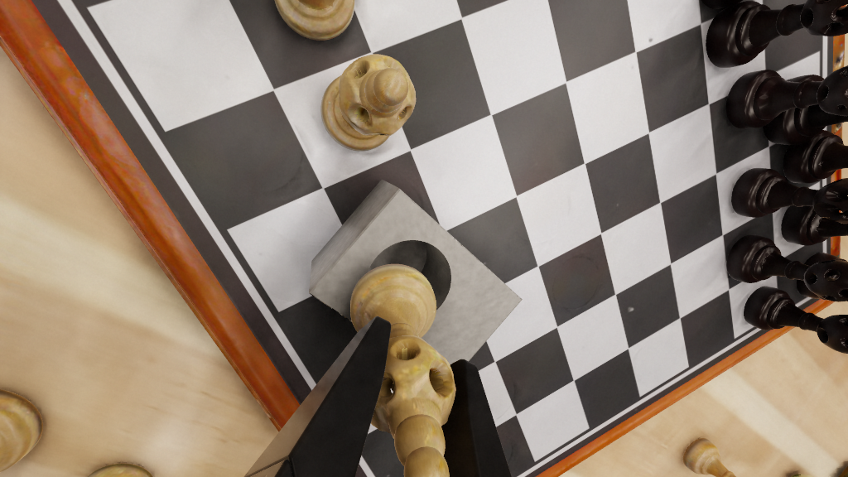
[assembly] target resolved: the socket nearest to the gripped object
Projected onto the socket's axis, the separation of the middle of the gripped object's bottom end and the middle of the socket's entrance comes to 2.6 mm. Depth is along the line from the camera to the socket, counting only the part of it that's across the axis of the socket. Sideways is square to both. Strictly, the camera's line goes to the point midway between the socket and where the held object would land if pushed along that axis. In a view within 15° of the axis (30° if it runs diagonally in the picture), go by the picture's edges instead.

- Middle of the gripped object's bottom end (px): [392, 299]
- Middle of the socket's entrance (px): [409, 282]
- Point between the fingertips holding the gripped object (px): [410, 344]
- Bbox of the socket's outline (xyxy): [365, 240, 450, 323]
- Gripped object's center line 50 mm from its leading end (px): [409, 411]
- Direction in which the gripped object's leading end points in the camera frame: [-0.15, -0.31, 0.94]
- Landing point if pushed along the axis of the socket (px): [391, 296]
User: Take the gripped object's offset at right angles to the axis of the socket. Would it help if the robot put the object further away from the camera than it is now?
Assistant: No
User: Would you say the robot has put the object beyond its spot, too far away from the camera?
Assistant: Yes
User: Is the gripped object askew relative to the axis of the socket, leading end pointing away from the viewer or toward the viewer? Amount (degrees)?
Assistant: Toward, 0.5°
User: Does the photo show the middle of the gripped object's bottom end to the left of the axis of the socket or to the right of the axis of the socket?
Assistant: Left
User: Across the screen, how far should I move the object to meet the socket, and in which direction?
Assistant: 8 mm to the right
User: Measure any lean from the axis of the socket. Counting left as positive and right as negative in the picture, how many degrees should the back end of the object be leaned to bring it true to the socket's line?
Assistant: -7.6°
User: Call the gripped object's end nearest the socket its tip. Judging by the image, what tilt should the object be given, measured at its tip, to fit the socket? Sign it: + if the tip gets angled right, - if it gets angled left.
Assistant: -7.6°
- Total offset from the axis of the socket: 8 mm
